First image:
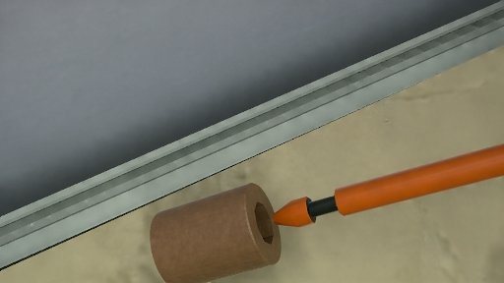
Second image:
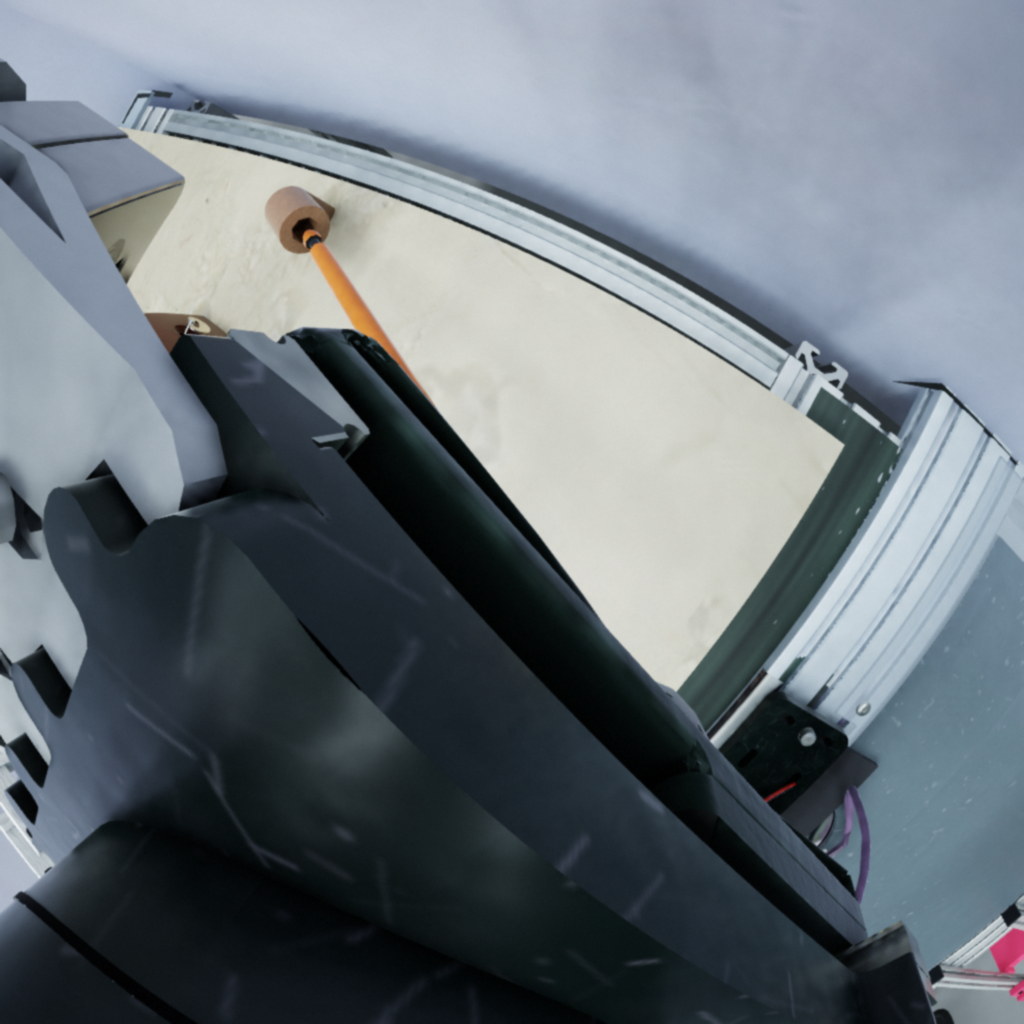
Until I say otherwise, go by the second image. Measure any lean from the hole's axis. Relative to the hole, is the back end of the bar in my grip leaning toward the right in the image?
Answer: No
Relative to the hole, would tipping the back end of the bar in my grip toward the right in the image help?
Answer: Yes
